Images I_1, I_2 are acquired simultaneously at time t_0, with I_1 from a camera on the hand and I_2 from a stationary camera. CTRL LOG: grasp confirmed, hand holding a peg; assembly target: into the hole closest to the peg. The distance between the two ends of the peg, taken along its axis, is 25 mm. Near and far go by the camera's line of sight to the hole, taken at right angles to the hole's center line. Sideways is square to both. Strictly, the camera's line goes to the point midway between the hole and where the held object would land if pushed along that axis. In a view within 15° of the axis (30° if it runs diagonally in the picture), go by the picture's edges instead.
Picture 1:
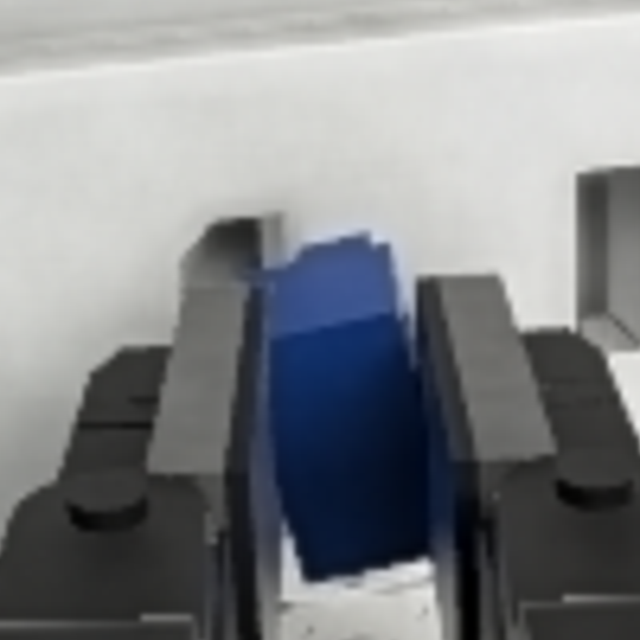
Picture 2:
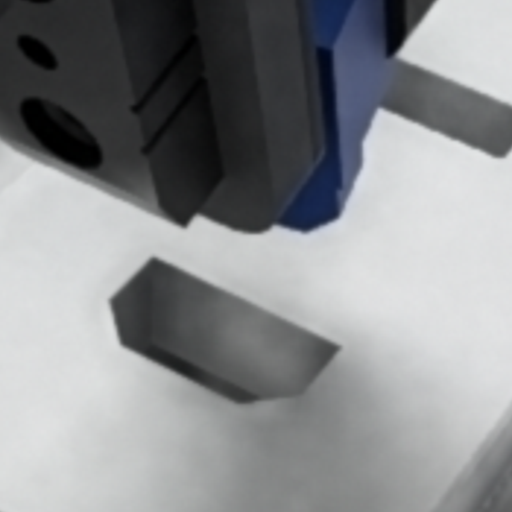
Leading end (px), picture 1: (344, 328)
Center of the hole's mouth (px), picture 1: (234, 315)
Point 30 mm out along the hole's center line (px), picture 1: (309, 451)
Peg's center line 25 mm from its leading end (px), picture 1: (350, 450)
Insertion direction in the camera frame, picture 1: [-0.28, -0.26, 0.92]
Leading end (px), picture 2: (250, 175)
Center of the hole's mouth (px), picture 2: (213, 335)
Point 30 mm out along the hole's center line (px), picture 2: (227, 40)
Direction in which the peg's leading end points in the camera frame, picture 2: [0.07, 0.52, 0.85]
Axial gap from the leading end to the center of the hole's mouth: 11 mm
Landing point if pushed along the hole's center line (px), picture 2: (244, 271)
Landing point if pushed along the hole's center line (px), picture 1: (315, 286)
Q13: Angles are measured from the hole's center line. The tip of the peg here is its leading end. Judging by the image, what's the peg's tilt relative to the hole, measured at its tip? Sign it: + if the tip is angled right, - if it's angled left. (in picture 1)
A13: 12°
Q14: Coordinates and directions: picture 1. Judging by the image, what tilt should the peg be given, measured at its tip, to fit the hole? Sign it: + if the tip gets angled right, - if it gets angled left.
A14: -12°
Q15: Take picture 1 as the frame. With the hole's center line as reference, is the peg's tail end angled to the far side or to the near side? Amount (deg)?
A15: Near side, 7°
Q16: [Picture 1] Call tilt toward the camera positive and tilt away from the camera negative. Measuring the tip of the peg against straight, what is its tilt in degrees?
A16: -7°
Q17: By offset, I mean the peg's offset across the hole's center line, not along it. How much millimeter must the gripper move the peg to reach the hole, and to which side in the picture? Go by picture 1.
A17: 8 mm to the left
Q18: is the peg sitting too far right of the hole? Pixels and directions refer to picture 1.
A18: yes
